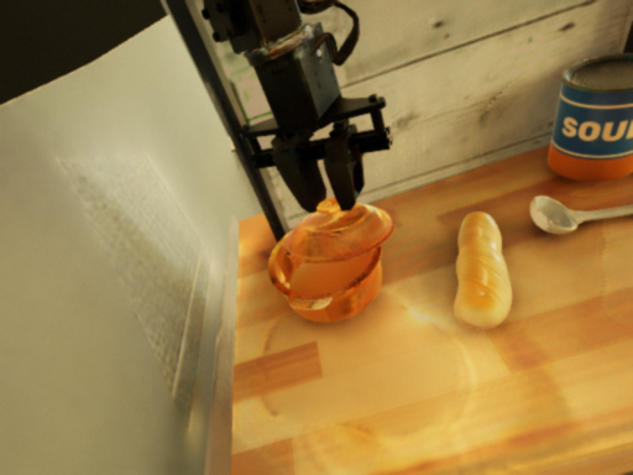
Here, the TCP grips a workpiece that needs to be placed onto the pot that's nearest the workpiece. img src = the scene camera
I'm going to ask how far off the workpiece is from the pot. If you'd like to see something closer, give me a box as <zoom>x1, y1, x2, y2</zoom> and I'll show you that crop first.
<zoom>240, 150, 500, 410</zoom>
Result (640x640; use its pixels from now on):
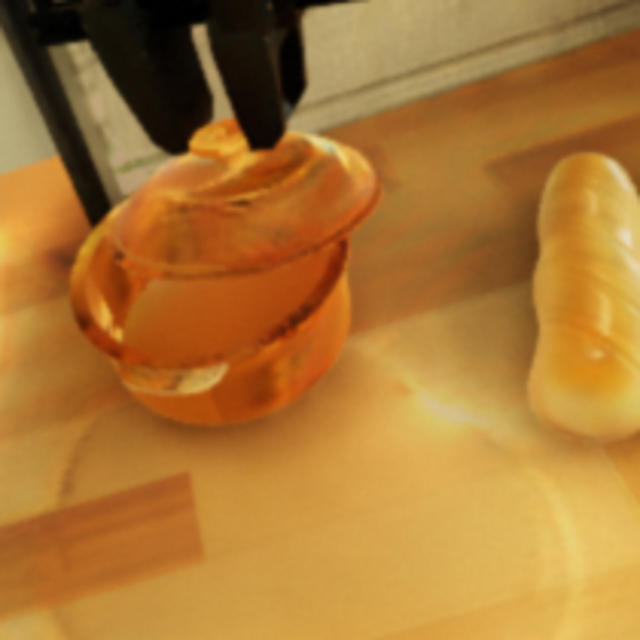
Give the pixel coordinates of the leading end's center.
(242, 205)
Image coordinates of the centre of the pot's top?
(205, 253)
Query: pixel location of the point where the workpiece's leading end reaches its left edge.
(108, 243)
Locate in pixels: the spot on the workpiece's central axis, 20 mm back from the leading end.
(227, 145)
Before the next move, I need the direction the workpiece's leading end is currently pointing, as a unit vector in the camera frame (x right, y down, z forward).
[0.26, 0.86, 0.44]
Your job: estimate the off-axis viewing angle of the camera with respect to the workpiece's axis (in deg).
64°
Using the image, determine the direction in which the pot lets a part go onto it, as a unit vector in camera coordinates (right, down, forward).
[0.27, 0.72, 0.64]
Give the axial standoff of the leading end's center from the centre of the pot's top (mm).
13.4 mm
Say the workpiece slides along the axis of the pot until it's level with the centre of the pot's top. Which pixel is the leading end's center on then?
(252, 236)
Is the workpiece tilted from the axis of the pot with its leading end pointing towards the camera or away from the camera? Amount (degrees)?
towards, 14°
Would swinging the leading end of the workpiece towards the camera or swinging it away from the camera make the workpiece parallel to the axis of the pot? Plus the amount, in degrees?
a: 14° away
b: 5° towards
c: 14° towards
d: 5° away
a
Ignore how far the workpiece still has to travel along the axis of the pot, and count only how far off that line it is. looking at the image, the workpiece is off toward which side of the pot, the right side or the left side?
the right side
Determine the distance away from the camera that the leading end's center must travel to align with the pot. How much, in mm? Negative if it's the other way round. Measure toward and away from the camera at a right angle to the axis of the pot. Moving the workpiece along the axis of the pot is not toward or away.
-0.3
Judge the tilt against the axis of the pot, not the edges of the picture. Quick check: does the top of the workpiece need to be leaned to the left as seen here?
Yes.
